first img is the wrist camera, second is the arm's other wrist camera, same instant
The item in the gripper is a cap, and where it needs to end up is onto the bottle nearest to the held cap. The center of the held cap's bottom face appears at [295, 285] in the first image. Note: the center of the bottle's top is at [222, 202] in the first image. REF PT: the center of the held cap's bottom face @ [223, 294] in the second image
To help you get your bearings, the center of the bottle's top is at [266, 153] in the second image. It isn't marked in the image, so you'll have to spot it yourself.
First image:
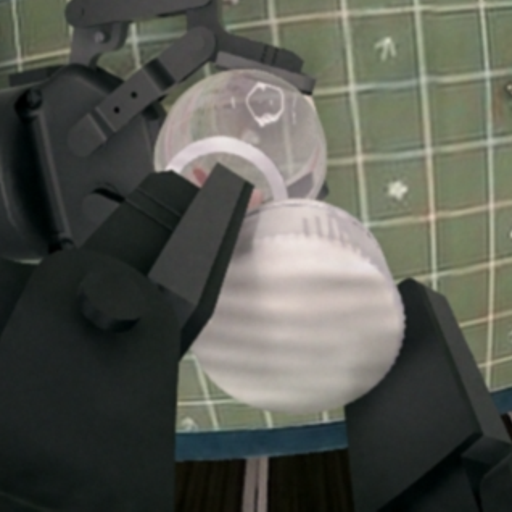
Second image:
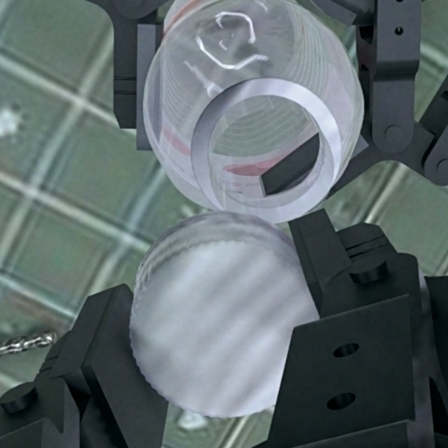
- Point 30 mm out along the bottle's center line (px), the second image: [278, 193]
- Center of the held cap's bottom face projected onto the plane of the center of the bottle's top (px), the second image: [217, 214]
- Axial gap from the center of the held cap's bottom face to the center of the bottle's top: 43.6 mm

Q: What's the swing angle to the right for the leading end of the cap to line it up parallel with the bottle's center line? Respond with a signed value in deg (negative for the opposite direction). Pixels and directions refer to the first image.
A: -0.1
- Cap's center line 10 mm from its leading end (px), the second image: [225, 318]
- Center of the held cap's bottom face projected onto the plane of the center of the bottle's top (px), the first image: [292, 204]

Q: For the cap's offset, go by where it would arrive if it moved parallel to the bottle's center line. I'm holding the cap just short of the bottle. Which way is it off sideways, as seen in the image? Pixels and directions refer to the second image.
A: Left.
